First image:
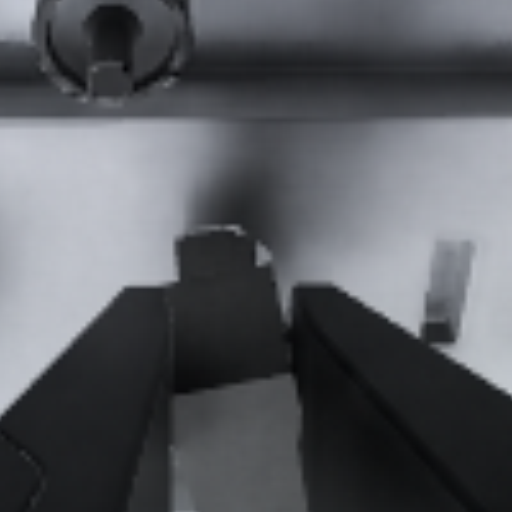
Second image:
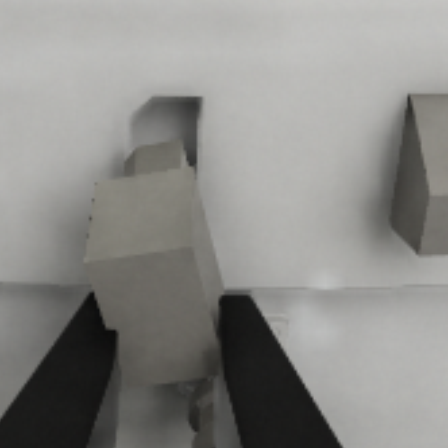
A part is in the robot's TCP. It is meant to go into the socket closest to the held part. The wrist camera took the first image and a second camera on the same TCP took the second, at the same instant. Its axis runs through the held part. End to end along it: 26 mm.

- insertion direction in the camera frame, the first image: [0.01, -0.50, 0.86]
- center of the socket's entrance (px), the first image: (225, 289)
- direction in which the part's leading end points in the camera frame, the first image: [-0.01, -0.48, 0.88]
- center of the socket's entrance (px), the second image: (163, 155)

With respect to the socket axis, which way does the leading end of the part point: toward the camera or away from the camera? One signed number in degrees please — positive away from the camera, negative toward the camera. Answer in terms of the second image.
-2

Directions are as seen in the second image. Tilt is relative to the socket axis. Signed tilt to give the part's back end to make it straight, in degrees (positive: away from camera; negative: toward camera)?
-2°
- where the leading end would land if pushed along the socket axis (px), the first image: (223, 265)
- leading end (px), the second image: (164, 193)
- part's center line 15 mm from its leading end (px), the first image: (237, 382)

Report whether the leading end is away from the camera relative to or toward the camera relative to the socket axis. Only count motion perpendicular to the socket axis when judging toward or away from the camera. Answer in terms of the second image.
away

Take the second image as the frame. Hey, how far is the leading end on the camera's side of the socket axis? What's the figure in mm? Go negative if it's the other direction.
-3.7
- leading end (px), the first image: (225, 287)
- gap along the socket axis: 3.9 mm
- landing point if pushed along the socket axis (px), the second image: (165, 178)

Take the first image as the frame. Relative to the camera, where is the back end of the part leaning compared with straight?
Toward the camera
